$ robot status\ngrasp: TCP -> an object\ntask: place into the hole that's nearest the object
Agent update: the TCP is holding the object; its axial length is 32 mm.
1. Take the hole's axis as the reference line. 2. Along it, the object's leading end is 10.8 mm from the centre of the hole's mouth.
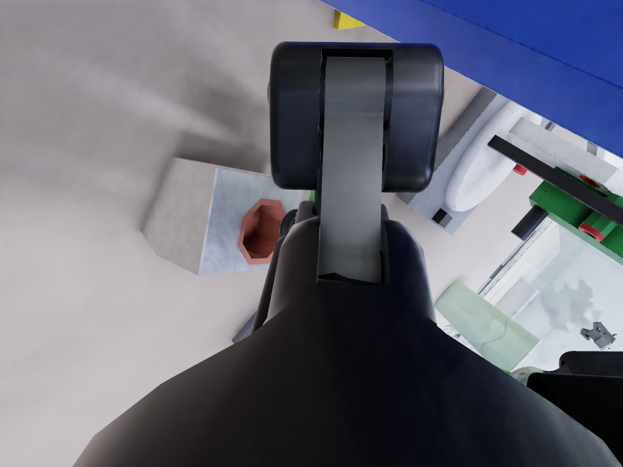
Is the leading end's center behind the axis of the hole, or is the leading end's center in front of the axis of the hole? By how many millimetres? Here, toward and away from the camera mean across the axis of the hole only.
behind, 3.4 mm
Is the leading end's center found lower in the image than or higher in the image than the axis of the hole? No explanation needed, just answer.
higher
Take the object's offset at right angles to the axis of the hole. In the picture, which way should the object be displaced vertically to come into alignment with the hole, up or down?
Down
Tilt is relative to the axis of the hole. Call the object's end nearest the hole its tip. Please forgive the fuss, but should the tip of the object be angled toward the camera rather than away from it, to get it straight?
Yes
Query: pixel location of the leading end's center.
(290, 226)
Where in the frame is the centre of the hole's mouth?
(264, 232)
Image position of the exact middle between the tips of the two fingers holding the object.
(338, 235)
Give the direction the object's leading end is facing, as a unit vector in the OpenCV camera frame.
[-0.73, -0.23, 0.64]
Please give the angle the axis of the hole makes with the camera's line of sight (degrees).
48°
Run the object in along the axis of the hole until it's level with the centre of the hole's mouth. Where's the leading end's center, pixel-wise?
(273, 221)
